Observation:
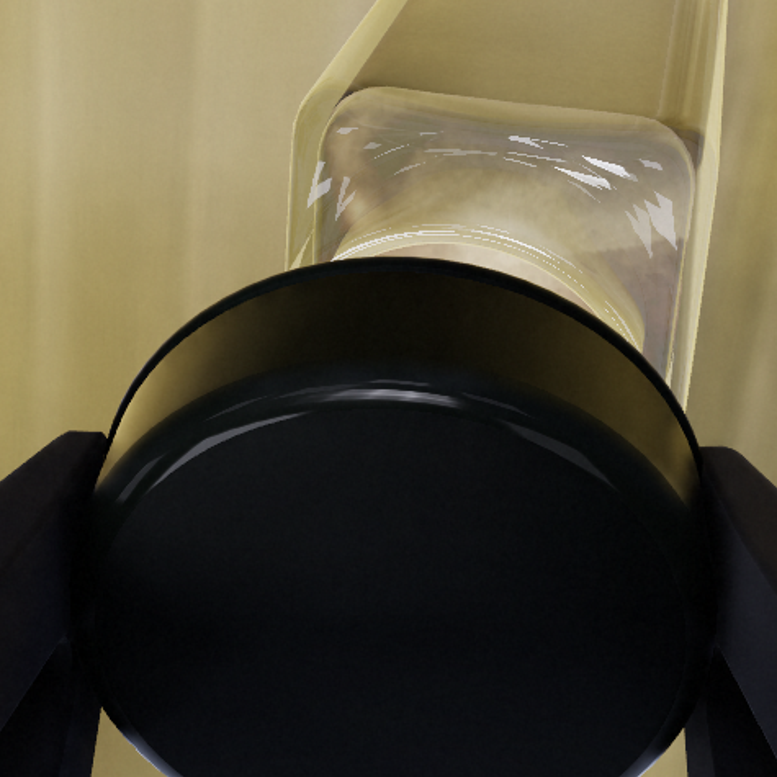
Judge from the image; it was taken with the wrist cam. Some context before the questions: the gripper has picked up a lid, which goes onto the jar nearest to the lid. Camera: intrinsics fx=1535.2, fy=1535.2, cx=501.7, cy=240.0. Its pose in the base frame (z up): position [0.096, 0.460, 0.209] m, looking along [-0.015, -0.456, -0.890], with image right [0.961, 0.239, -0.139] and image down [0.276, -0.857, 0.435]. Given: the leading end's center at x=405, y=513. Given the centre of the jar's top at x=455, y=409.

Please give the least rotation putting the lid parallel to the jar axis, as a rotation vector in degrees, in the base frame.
[-2, -8, 0]
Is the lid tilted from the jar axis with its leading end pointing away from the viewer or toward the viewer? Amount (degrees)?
1° toward
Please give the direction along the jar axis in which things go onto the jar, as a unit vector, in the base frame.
[0.00, 0.00, -1.00]
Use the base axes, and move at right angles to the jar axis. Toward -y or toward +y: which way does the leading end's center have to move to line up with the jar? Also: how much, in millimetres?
7 mm -y
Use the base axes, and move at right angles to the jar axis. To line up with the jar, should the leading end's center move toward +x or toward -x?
+x
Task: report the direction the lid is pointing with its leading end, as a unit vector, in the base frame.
[-0.13, 0.03, -0.99]
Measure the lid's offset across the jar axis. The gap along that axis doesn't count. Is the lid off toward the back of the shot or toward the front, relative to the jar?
Toward the front
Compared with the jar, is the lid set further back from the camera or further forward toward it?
Further forward
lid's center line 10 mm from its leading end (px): x=395, y=610
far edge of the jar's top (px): x=404, y=568
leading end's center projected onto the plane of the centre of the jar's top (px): x=461, y=343
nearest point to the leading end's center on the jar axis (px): x=400, y=586
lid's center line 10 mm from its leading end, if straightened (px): x=376, y=602
